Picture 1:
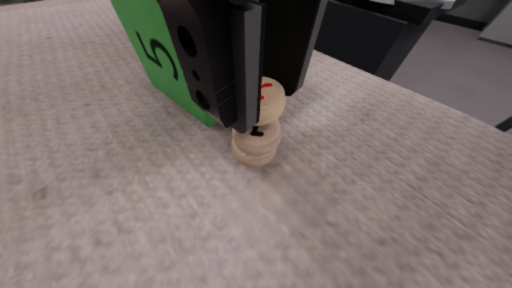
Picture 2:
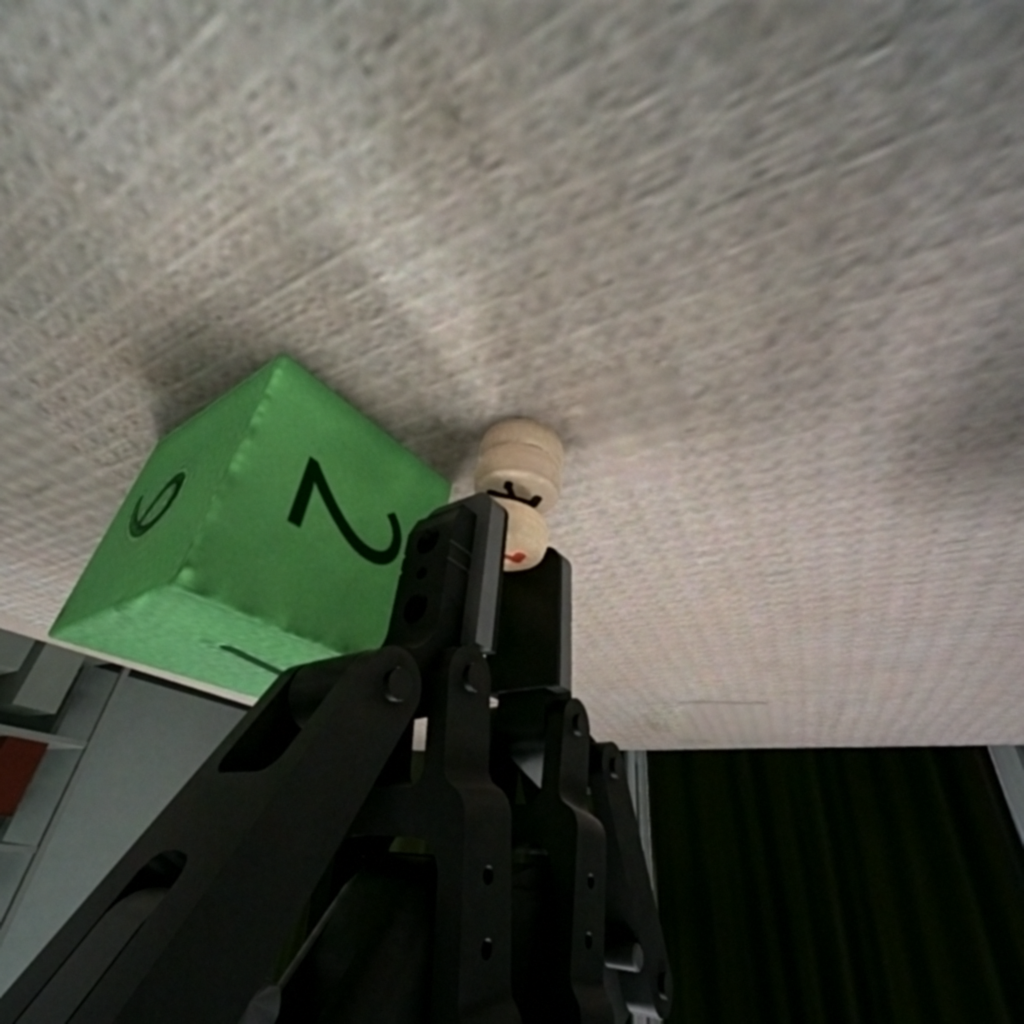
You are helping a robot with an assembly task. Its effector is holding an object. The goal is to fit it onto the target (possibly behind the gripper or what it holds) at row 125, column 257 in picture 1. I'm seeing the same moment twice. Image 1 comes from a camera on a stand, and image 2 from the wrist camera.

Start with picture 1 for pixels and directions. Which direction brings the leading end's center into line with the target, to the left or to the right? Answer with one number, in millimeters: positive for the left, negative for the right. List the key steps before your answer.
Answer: Leading end at (256, 109), target at (257, 125)
Gap along the axis ≈ 7.5 mm
Pushed straight on, it lands at (256, 121)
Its miss has a component of 1.2 px to the left
Scale that way ≈ 2.06 px/mm
Offset = 1.2 / 2.06 = 0.6 mm
Answer: -0.6

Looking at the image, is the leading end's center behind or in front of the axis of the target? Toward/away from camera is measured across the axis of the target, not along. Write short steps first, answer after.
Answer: Picture 1: leading end at (256, 109), target at (257, 125)
Picture 2: leading end at (503, 519), target at (516, 497)
Let g be the gap along the axis, d the offset away from picture 1's camera, and s the offset to the right in picture 1
s ≈ -0.6 mm
In picture 1 it looks 7.2 mm out along the axis: 0.69 g + 0.72 d = 7.2
In picture 2 it looks -2.8 mm across the axis (right is positive): -0.98 d + 0.21 s = -2.8
Solving: g = 7.6 mm, d = 2.7 mm
Answer: Behind

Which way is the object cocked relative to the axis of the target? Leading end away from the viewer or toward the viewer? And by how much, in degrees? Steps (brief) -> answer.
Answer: Leading end at (256, 109)
10 mm back along its center line: (256, 89)
If it were straight, that would be at (257, 90)
The difference has a component of 0.6 px away from the viewer
At about 1.46 px/mm, that's 0.6 / 1.46 = 0.4 mm
Its tail end leans asin(0.4 / 10) = 2° that way, so its leading end points toward the viewer
Answer: Toward, 2 degrees
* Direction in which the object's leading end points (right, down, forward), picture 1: [0.03, 0.64, 0.77]
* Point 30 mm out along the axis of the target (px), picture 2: (506, 597)
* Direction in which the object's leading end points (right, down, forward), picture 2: [0.13, -0.85, 0.50]
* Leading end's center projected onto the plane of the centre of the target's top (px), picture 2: (506, 496)

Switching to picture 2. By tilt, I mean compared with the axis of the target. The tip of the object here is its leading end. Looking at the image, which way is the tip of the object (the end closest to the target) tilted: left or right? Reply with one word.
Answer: right

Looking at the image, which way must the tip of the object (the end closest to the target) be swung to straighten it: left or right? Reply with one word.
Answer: left
